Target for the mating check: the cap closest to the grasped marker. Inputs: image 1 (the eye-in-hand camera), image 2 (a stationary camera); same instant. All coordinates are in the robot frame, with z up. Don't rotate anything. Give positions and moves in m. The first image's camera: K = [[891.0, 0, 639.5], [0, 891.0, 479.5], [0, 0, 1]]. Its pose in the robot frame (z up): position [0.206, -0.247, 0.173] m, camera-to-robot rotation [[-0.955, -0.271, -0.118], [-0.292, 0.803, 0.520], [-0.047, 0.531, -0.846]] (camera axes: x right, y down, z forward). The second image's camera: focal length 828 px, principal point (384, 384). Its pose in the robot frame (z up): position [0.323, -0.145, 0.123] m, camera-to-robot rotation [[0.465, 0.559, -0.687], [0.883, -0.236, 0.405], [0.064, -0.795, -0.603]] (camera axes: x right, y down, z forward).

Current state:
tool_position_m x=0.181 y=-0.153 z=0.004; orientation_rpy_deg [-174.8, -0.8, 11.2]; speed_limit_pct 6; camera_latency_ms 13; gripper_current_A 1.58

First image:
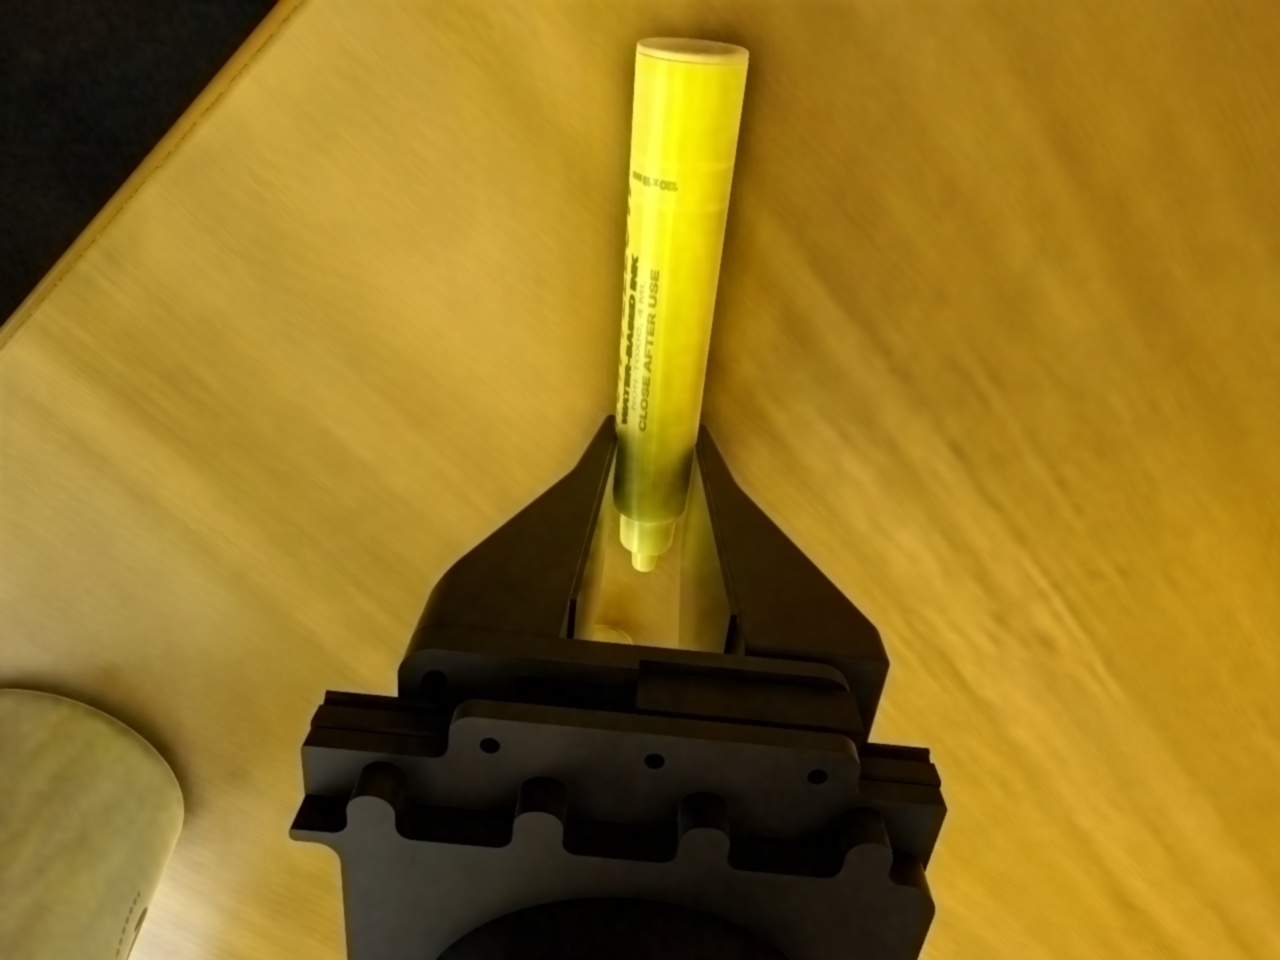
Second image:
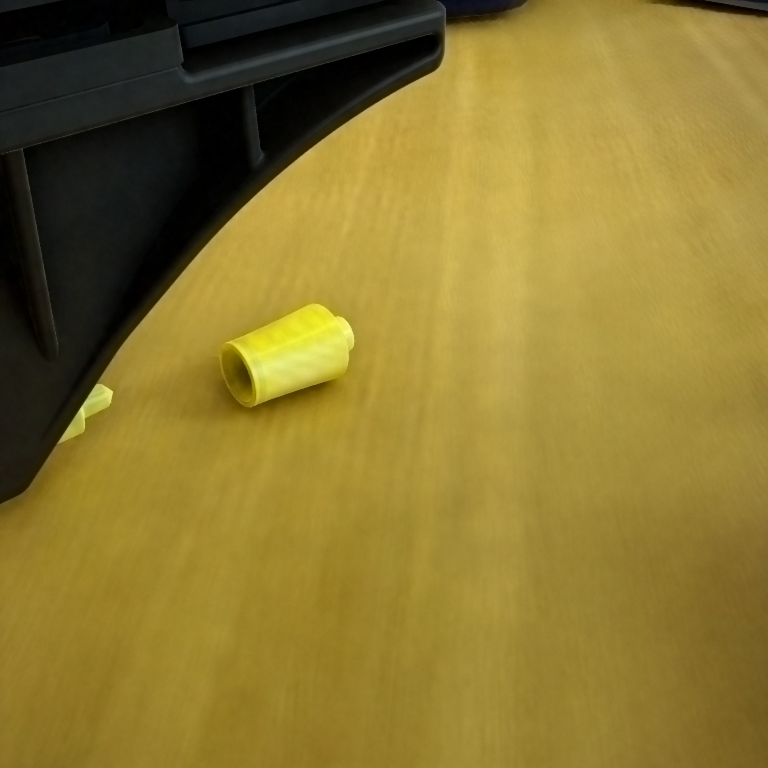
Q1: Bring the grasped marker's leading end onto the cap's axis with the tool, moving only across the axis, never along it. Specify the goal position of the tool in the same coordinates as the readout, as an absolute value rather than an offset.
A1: x=0.189 y=-0.151 z=0.002
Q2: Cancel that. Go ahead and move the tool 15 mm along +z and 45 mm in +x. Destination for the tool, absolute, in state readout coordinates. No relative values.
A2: x=0.226 y=-0.153 z=0.019
